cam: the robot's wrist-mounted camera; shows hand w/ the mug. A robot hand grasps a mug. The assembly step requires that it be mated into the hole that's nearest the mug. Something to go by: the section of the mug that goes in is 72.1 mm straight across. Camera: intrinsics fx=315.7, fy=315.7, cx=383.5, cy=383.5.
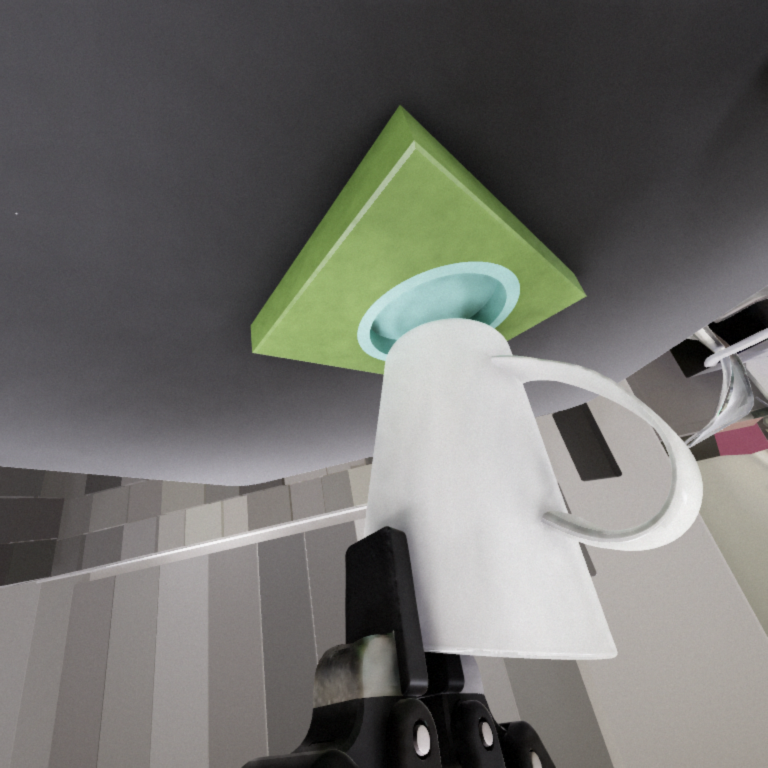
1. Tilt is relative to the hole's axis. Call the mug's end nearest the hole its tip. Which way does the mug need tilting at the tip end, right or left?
Left

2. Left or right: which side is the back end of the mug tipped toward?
Left

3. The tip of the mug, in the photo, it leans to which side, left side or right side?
right

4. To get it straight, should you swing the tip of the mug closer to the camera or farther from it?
closer

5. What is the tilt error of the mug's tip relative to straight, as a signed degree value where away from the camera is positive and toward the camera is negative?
+18°

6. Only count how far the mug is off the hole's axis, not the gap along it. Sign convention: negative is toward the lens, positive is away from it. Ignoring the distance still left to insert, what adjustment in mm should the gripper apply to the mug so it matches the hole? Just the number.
-14.3
